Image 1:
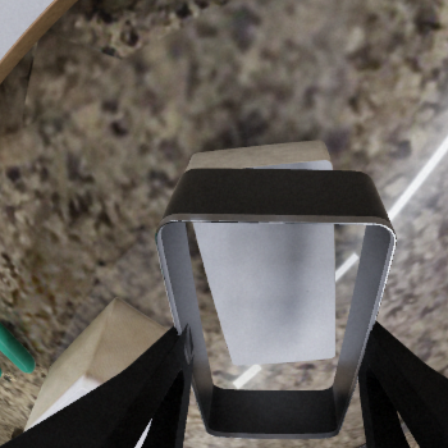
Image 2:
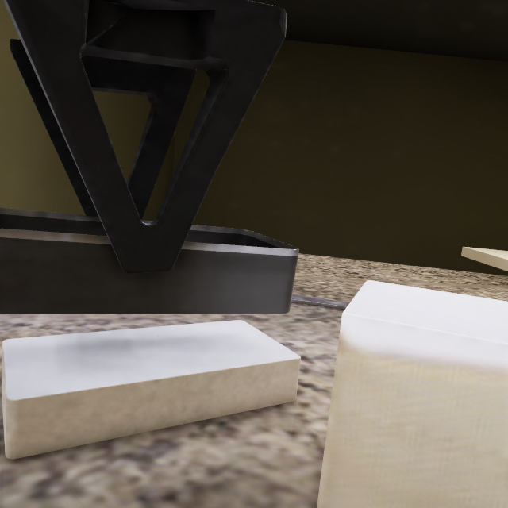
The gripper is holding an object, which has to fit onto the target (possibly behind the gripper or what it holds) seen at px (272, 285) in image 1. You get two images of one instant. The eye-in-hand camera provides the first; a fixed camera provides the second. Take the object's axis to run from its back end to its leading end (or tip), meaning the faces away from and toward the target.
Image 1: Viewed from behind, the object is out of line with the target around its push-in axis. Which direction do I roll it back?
Counterclockwise

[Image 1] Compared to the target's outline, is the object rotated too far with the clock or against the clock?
with

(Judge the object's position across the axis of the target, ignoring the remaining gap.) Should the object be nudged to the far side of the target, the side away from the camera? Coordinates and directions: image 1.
Yes

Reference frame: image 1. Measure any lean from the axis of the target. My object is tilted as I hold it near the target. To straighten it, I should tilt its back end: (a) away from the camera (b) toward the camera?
b
